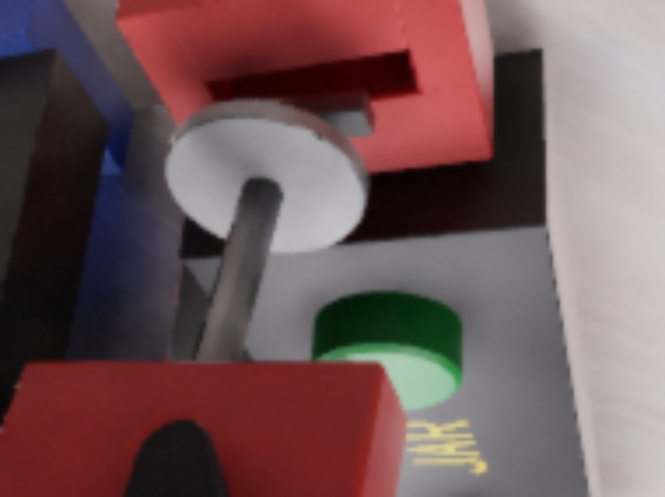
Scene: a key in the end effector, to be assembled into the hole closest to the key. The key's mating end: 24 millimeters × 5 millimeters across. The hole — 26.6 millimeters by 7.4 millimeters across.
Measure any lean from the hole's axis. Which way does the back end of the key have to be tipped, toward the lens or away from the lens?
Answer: Away from the lens

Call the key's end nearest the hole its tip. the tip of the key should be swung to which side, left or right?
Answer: left

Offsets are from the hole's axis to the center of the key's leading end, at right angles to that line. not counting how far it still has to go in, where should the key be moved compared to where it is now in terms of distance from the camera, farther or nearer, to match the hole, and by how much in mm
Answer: nearer, 1 mm

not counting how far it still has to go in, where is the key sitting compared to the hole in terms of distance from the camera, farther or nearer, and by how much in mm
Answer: farther, 1 mm

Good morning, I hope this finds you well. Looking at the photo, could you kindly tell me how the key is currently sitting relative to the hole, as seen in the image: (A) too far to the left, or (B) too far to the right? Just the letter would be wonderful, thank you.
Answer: A

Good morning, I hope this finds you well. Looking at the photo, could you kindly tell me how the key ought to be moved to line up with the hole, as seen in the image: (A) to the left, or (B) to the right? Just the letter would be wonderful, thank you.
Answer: B

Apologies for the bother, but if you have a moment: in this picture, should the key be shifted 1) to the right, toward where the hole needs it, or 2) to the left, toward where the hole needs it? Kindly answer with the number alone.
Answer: 1
